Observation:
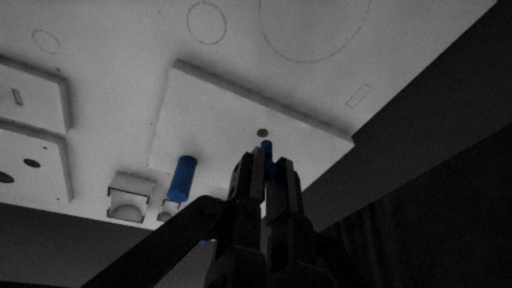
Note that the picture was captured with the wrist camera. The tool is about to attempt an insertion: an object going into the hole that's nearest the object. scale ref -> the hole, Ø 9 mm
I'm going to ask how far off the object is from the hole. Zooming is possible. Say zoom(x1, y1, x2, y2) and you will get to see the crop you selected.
zoom(230, 70, 330, 170)
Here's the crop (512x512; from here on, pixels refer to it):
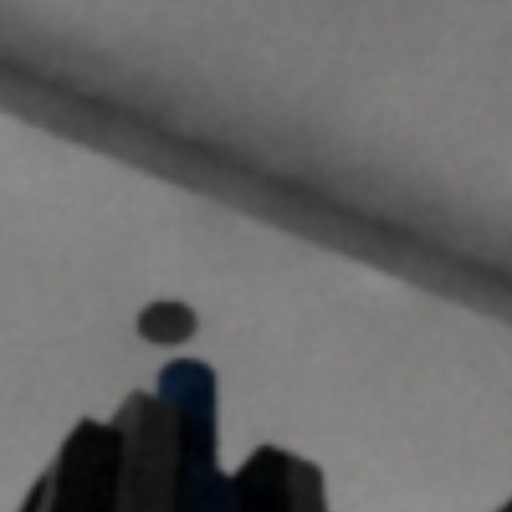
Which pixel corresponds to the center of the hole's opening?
(167, 324)
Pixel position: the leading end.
(186, 377)
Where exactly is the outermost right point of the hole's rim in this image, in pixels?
(197, 322)
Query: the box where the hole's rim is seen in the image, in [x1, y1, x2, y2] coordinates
[138, 301, 197, 345]
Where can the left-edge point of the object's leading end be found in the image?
(156, 378)
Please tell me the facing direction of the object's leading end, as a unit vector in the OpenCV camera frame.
[0.04, -0.70, 0.71]
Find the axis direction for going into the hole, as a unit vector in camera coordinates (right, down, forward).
[-0.01, -0.70, 0.72]
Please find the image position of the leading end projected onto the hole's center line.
(171, 409)
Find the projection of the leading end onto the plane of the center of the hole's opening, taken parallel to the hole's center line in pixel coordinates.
(181, 292)
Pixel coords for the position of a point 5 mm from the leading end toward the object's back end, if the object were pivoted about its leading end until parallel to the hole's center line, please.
(188, 403)
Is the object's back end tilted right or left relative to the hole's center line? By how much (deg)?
Unclear from this view: somewhere between 20° left and 11° right. A closer look or another angle would help.
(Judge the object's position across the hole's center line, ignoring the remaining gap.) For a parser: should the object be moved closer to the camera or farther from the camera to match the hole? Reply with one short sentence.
It should be moved farther from the camera.
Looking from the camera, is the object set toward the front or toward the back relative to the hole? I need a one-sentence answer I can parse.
It is set toward the front.
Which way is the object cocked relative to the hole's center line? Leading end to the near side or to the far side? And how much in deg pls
Can't tell exactly from this view: probably between 4° to the near side and 30° to the far side. I'd look again from closer, or from another side.
